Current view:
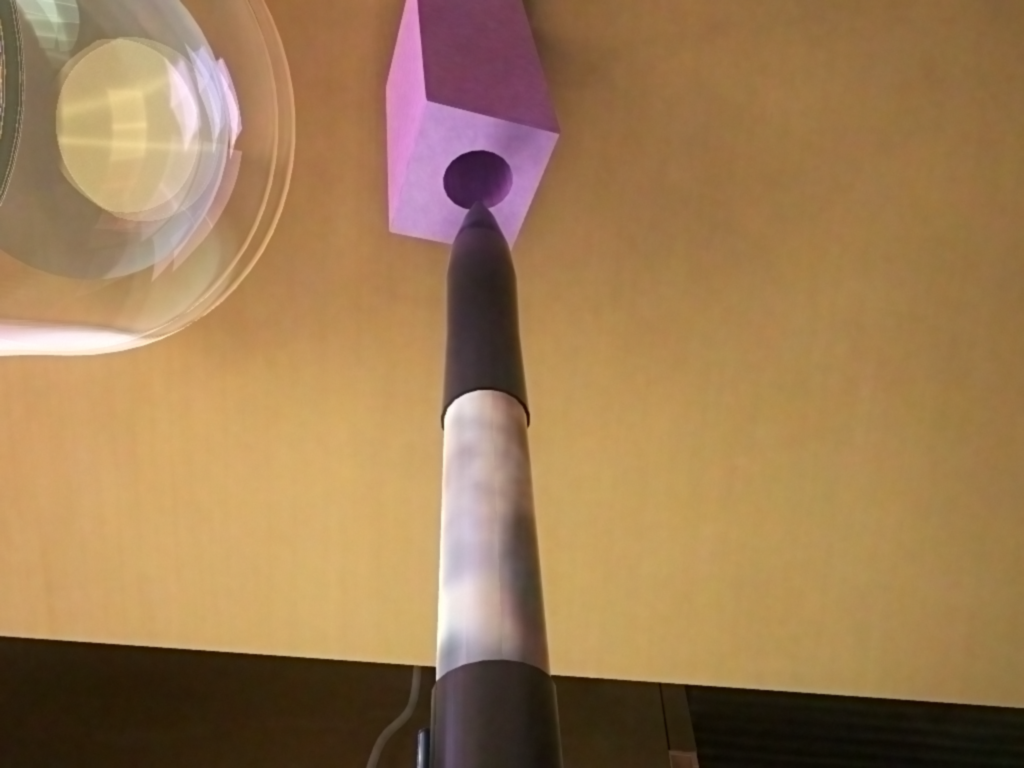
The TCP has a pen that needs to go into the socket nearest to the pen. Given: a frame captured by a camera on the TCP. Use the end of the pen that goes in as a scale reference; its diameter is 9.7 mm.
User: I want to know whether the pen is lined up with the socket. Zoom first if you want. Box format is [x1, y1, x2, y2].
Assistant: [340, 90, 610, 360]
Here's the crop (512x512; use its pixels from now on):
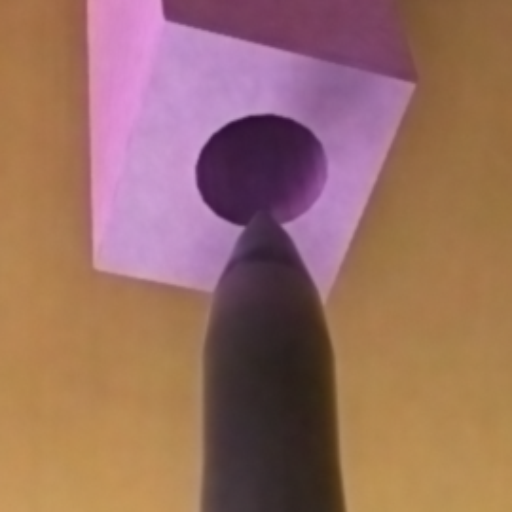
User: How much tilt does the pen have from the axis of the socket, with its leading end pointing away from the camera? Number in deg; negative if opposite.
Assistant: +9
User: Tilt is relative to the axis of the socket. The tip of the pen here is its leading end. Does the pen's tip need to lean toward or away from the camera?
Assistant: It needs to lean toward the camera.
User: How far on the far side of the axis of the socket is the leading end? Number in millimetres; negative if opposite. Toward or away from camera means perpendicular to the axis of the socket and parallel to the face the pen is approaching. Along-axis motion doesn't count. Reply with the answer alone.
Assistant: +0.1
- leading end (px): (263, 217)
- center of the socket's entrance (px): (262, 173)
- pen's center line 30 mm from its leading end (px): (270, 423)
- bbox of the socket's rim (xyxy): [195, 114, 327, 228]
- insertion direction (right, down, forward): [-0.12, -0.74, 0.66]
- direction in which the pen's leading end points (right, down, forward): [-0.05, -0.64, 0.76]
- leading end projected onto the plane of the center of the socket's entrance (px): (256, 174)
